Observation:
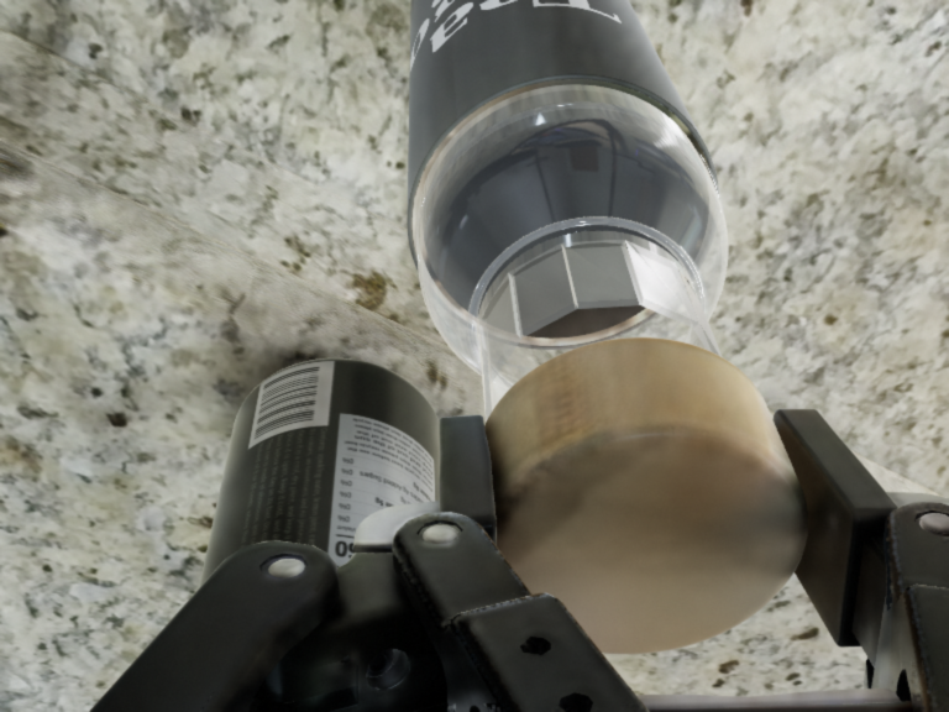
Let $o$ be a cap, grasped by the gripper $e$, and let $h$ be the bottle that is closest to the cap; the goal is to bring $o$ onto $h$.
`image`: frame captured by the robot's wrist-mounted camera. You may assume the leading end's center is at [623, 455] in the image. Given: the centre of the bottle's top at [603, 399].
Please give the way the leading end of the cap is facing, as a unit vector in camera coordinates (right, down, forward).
[-0.03, -0.59, 0.81]

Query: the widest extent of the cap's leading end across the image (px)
297 px

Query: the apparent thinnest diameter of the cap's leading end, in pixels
218 px

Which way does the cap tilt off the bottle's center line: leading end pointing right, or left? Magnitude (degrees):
Right, 1 degree

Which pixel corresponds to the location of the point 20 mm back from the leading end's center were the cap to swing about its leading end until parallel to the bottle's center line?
[645, 544]

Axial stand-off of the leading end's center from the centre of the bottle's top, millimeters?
13 mm

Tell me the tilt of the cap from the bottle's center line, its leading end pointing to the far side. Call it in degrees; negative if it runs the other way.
1

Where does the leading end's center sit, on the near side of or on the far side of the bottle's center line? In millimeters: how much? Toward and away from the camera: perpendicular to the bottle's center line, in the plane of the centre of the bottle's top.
Far side, 2 mm

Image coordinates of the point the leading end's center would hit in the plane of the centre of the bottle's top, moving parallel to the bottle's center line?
[611, 407]
